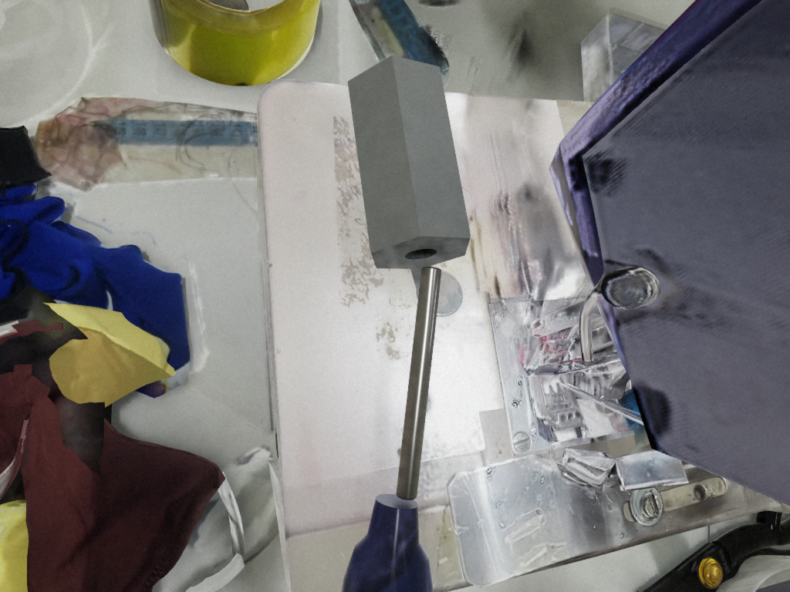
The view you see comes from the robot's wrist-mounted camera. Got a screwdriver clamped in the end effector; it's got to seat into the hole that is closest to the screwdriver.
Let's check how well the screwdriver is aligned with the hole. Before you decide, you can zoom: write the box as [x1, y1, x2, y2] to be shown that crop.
[330, 210, 520, 400]
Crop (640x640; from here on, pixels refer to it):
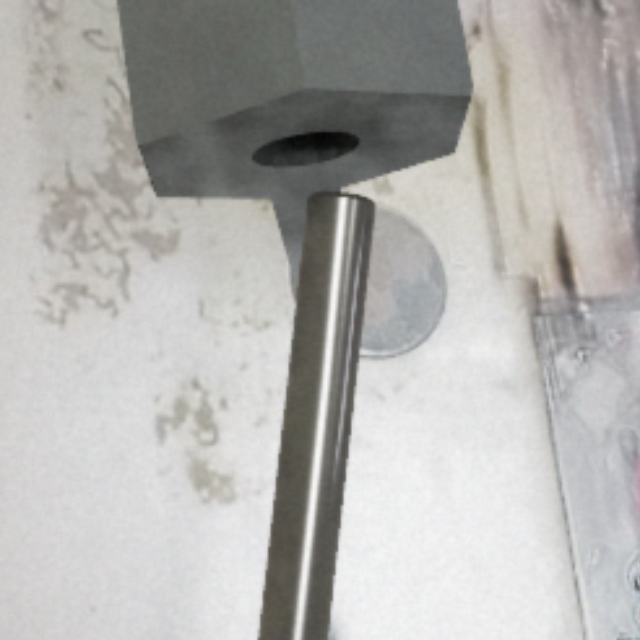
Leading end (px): [342, 196]
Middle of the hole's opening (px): [305, 149]
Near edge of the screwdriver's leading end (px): [340, 190]
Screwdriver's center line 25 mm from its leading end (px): [305, 559]
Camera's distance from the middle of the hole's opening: 11.0 cm
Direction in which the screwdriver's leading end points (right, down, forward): [0.10, -0.99, 0.08]
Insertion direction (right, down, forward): [-0.14, -0.97, 0.22]
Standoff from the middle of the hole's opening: 2.8 mm
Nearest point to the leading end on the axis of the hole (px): [312, 189]
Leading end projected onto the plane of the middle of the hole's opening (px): [335, 157]
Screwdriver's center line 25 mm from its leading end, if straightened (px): [401, 558]
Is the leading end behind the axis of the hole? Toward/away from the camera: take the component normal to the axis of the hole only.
Yes
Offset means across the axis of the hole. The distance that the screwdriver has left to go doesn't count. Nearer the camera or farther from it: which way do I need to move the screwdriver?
Nearer the camera.
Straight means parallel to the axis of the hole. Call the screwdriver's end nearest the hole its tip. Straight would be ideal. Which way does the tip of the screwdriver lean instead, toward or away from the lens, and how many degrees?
Toward the lens, 7.0°
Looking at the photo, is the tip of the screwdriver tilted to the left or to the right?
To the right.
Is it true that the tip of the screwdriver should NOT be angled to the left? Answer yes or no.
no
